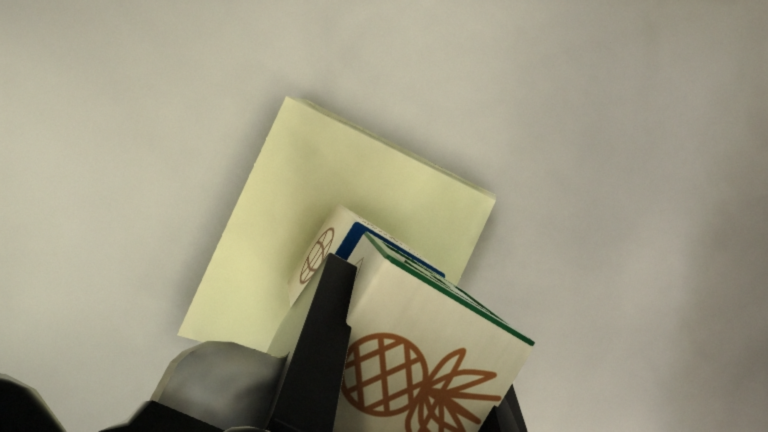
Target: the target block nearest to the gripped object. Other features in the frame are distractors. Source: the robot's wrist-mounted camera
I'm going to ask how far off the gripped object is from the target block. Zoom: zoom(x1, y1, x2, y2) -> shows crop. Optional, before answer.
zoom(290, 162, 560, 432)
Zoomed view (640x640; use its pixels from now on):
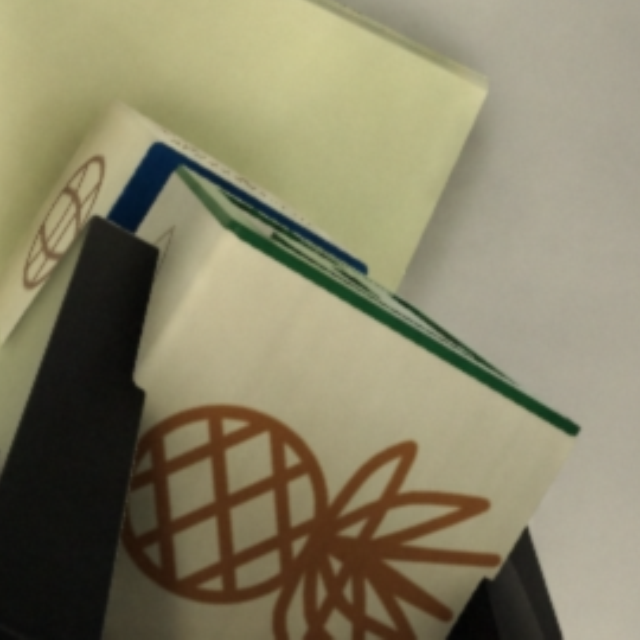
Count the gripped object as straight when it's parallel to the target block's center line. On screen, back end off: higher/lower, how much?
Higher, 6°
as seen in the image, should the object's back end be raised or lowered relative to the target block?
it should be lowered.
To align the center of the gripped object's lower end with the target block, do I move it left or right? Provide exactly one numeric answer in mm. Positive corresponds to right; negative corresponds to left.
-0.1
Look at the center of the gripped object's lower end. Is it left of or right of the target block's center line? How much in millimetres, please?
0.1 mm right
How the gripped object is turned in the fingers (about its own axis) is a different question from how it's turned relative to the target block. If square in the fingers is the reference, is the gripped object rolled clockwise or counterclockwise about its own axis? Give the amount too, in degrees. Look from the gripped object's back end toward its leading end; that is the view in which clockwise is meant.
1° clockwise
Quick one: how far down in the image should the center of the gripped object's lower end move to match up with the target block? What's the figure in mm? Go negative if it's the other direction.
-0.5
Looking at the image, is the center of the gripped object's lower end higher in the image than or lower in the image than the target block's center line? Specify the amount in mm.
0.5 mm lower
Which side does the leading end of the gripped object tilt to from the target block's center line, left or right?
right
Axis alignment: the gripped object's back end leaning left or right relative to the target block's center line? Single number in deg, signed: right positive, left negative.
-6
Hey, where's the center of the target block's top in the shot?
(197, 322)
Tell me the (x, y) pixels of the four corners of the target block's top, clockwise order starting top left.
(157, 137), (373, 266), (234, 489), (4, 384)
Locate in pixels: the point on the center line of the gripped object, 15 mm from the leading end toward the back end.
(257, 432)
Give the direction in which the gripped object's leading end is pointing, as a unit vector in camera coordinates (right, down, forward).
[-0.16, -0.09, 0.98]
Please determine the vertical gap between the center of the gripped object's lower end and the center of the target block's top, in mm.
10.8
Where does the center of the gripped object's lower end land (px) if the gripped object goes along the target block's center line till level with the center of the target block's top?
(198, 326)
